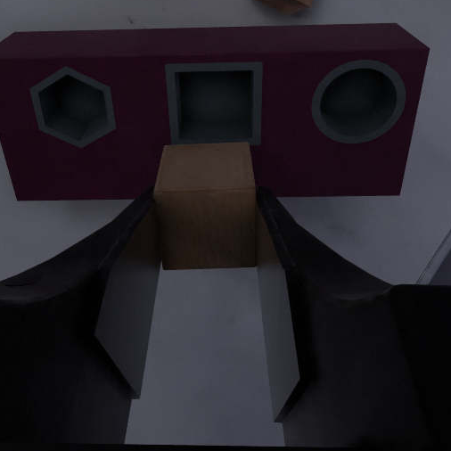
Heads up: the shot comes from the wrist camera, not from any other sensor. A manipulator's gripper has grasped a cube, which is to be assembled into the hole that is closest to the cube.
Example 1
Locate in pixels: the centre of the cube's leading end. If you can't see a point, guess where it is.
(208,178)
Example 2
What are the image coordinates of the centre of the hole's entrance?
(214,106)
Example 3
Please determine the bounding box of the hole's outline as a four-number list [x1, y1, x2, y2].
[174, 70, 253, 139]
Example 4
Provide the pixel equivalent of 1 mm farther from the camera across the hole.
2.2
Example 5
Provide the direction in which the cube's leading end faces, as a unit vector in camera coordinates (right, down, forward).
[0.01, -0.41, 0.91]
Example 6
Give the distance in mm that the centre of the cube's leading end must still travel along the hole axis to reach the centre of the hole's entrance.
29.6 mm
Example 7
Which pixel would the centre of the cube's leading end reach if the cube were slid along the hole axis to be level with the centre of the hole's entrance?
(209,138)
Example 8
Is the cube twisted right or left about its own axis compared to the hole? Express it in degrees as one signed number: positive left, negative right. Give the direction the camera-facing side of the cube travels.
+1
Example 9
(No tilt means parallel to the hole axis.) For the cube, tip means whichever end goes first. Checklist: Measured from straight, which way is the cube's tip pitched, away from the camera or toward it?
The tip is pitched 3° away from the camera.
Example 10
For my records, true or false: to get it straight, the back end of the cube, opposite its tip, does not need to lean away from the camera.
False
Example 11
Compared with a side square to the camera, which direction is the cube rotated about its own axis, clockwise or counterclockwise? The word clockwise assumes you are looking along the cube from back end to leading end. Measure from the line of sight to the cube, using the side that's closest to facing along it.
Counterclockwise
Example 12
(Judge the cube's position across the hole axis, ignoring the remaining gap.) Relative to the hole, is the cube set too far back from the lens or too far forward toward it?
Too far back from the lens, 15.3 mm.
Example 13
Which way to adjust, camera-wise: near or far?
Near.
